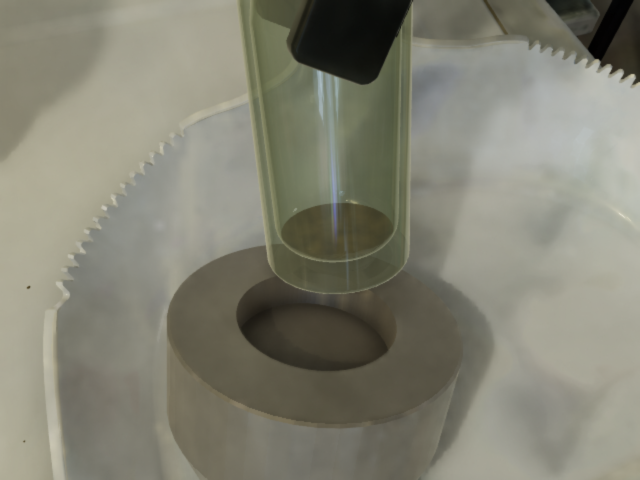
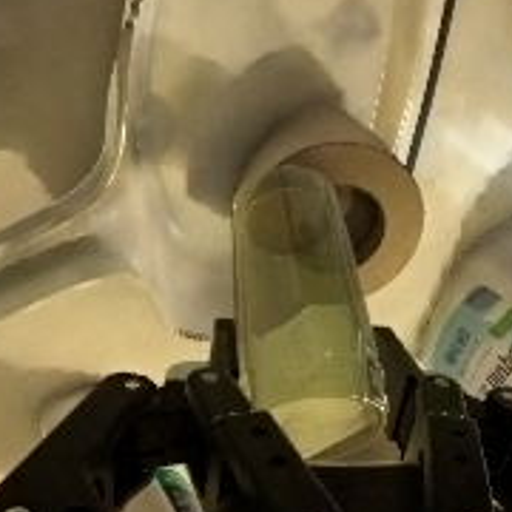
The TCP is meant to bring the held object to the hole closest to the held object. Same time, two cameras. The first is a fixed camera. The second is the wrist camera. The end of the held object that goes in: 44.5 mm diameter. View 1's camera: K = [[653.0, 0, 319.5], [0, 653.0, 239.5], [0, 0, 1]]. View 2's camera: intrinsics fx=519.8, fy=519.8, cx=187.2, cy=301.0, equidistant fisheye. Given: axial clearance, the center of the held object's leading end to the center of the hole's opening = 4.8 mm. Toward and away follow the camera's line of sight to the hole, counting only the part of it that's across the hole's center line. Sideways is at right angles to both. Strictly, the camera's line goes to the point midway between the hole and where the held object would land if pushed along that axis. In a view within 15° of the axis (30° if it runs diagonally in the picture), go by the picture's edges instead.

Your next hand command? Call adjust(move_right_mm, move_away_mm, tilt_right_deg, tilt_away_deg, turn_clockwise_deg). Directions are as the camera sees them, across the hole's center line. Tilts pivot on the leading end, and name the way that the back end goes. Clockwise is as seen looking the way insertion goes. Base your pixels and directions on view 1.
adjust(-3.6, -27.4, 10, 3, 0)
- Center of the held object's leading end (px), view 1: (338, 255)
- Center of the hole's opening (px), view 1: (317, 316)
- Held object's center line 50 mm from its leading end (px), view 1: (330, 103)
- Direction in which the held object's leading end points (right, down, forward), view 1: [0.06, 0.85, 0.52]
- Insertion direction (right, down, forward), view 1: [-0.11, 0.86, 0.49]
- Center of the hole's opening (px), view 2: (336, 231)
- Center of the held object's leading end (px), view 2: (285, 208)
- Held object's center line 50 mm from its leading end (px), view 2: (298, 298)
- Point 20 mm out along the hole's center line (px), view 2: (345, 256)
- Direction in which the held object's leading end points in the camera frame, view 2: [0.04, -0.74, 0.67]
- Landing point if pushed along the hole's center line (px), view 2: (283, 203)
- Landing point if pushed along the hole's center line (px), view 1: (336, 268)
